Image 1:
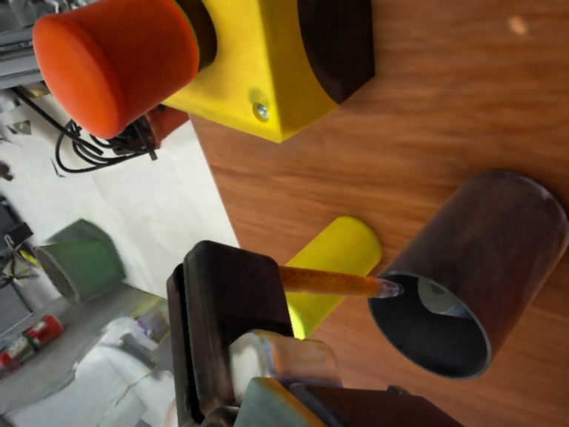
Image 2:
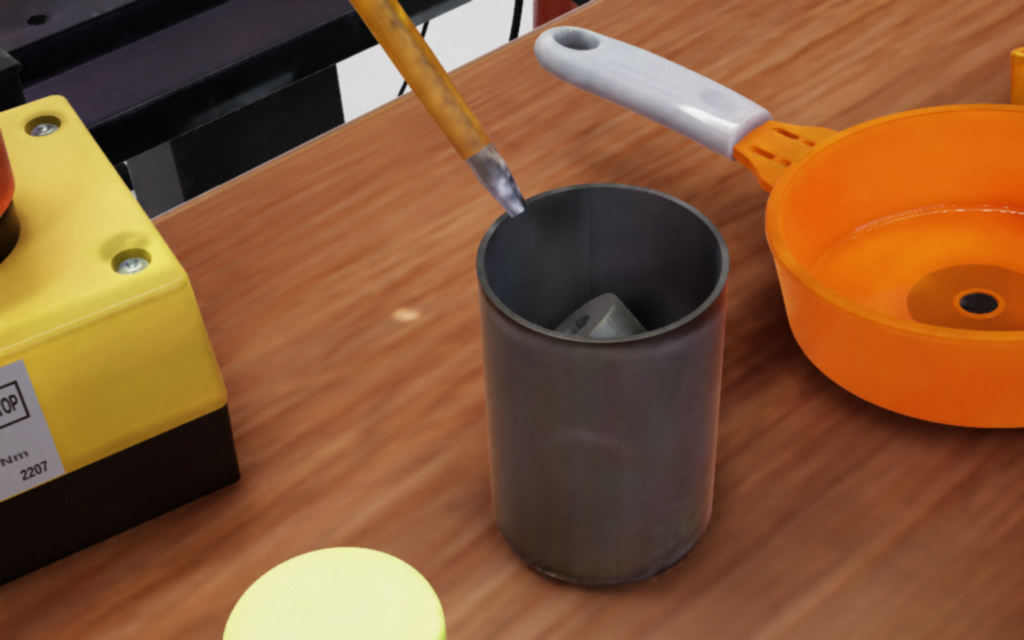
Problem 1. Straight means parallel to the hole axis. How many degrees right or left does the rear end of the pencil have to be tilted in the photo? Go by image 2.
7° left.
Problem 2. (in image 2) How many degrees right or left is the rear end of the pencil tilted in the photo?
7° right.
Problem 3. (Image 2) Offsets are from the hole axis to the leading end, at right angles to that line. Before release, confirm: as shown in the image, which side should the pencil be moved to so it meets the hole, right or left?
Left
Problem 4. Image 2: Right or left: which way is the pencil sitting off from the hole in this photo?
right
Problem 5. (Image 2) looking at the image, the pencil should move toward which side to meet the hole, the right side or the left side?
the left side
